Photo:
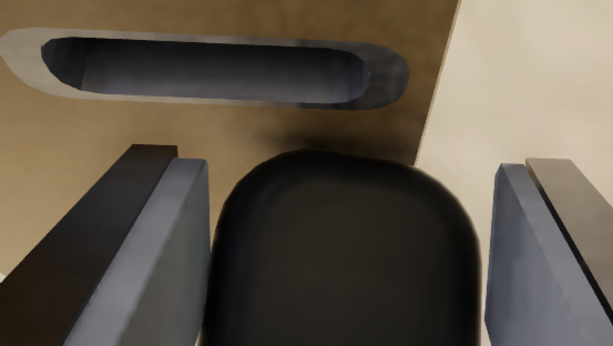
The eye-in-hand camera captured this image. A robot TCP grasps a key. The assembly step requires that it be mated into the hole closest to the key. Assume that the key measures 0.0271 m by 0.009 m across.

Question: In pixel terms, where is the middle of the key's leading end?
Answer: (358, 161)
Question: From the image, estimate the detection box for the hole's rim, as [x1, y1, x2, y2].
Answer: [41, 36, 368, 103]
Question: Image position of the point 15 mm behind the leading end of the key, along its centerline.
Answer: (344, 301)
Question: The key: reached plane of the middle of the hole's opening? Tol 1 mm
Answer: Yes
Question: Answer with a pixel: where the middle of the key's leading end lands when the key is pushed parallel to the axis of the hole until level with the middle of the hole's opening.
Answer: (358, 155)
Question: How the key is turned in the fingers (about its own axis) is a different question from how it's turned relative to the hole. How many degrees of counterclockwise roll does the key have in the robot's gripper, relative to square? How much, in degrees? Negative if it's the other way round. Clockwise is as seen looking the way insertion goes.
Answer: -12
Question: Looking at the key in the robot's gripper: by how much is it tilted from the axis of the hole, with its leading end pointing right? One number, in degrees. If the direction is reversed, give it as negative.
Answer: 4
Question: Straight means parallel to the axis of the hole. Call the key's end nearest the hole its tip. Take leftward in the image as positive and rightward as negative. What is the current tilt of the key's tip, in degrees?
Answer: -4°
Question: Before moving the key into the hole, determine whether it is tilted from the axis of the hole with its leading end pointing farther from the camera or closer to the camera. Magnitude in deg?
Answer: 0°
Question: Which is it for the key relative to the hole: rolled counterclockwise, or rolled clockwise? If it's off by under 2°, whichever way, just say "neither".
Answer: Clockwise
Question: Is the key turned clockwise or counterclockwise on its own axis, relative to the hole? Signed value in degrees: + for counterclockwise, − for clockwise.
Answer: -11
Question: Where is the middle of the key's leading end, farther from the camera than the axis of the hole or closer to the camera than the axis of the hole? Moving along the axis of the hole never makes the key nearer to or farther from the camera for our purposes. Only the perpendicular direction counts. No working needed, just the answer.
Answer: Farther
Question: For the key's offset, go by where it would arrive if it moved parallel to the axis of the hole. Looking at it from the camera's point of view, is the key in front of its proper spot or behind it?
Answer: behind
